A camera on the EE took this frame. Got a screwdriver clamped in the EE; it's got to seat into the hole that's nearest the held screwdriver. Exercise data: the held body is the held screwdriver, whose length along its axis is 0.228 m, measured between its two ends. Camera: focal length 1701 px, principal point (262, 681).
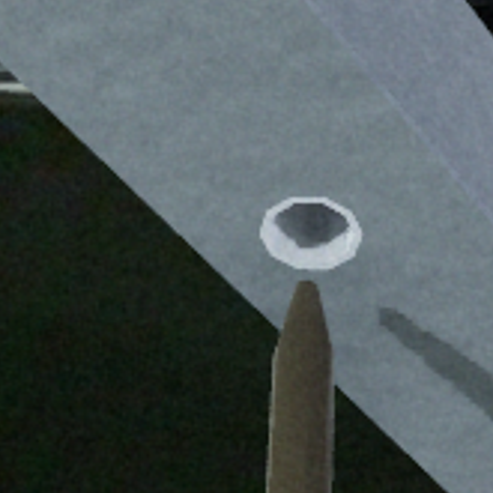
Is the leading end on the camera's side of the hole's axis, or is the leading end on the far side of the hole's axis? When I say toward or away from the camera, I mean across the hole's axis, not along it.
far side
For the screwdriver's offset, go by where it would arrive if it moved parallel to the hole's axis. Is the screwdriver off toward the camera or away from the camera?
away from the camera
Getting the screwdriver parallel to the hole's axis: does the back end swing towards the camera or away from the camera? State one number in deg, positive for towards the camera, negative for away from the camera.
-5
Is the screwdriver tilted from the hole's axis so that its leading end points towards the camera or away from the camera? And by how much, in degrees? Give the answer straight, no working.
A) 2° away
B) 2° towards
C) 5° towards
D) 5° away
D
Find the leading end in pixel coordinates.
(306, 290)
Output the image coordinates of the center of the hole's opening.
(310, 234)
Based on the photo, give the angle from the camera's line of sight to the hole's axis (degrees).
43
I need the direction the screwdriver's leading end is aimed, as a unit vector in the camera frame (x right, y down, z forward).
[0.04, -0.80, 0.60]
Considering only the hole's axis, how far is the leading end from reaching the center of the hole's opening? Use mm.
5 mm
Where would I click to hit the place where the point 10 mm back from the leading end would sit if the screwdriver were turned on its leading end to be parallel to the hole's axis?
(302, 370)
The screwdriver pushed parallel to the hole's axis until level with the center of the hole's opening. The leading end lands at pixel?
(308, 253)
